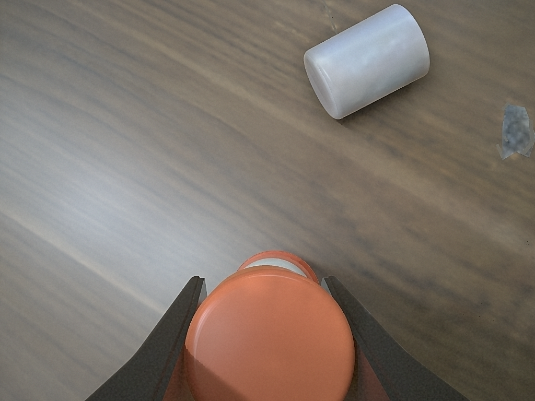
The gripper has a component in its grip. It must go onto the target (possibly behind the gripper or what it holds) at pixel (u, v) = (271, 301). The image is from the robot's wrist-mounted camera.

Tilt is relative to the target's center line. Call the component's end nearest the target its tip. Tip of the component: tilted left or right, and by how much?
Left by 6°

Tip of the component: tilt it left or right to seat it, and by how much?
Right by 6°

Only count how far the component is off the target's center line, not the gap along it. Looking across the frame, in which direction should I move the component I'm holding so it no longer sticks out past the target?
To the left.

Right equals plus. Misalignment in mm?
1 mm

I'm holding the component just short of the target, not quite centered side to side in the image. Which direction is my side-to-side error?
Rightward.

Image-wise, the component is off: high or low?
Low

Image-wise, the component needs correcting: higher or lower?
Higher

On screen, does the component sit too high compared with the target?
No
